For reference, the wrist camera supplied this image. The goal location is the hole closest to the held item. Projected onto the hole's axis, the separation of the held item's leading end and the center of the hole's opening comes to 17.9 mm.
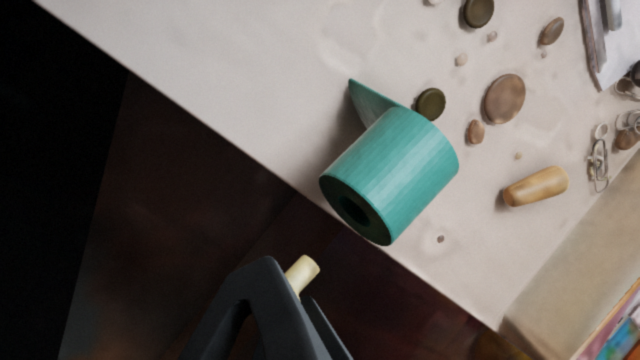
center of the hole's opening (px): (354, 211)
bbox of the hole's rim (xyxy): [338, 195, 370, 227]
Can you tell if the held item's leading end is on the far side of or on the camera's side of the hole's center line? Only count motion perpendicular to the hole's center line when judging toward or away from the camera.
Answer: far side
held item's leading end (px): (312, 262)
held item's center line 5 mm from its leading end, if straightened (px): (299, 274)
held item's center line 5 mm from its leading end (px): (299, 274)
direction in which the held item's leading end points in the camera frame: [0.68, -0.66, 0.33]
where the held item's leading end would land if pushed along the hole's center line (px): (355, 218)
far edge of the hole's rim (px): (349, 216)
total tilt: 1.2°
